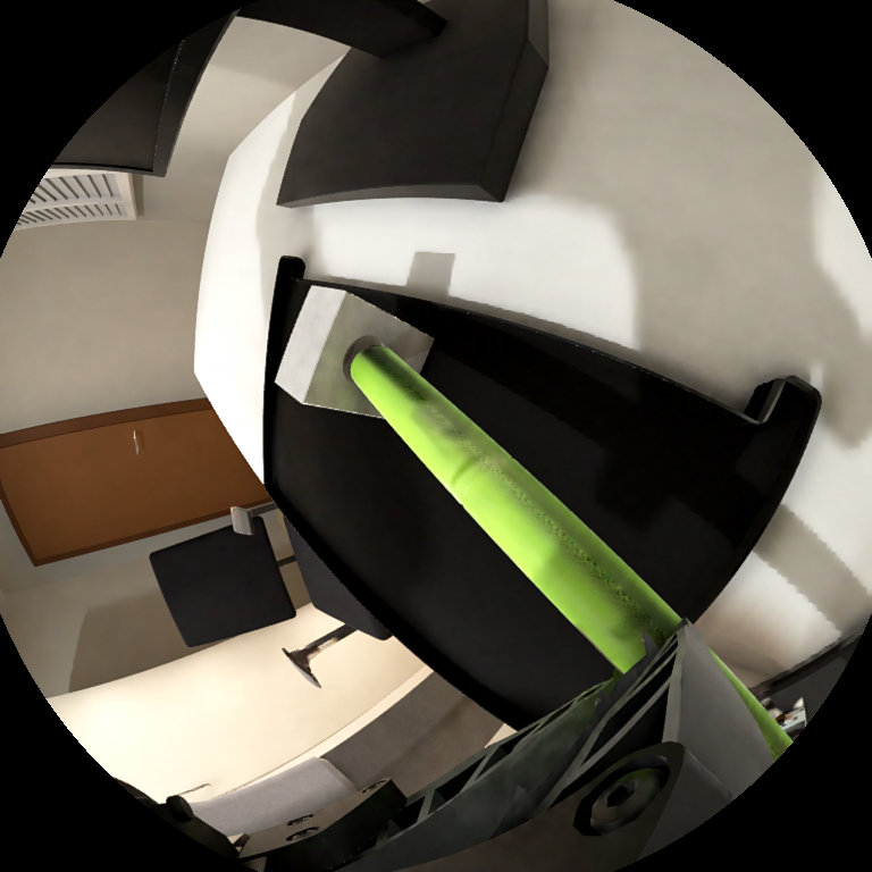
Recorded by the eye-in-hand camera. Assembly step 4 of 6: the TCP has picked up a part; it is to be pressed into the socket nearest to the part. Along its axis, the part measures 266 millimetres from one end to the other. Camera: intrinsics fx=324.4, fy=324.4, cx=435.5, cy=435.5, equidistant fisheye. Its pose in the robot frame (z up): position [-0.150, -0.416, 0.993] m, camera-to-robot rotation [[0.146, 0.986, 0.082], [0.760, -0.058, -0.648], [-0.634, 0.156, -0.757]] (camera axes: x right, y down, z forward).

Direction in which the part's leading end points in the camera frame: [-0.58, -0.60, 0.55]
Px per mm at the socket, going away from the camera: 1.8
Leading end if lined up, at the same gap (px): (368, 362)

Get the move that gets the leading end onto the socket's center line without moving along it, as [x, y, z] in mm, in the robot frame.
[-0.9, 0.5, 1.1]

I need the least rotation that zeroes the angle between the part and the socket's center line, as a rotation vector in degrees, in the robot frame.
[-7, 4, 11]
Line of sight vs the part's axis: 39 degrees
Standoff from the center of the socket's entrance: 2.5 mm
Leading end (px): (370, 364)
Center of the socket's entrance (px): (364, 360)
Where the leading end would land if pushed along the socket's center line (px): (366, 363)

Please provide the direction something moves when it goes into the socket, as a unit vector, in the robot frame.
[-0.48, -0.88, 0.00]
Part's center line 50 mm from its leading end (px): (444, 439)

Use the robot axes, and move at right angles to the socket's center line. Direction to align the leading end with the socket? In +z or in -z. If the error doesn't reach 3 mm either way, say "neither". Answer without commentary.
neither
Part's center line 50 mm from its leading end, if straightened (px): (469, 410)

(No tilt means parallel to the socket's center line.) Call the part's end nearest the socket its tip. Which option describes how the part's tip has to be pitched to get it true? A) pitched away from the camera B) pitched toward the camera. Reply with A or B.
B

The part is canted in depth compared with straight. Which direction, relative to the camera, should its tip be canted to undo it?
Toward the camera

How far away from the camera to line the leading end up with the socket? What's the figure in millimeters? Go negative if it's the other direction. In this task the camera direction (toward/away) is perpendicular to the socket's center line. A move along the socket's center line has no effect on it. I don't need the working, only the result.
-1.4

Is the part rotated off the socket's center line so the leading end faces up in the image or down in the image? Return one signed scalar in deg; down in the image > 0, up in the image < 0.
-13

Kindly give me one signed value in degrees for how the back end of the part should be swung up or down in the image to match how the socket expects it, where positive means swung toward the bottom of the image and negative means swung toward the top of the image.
-13°
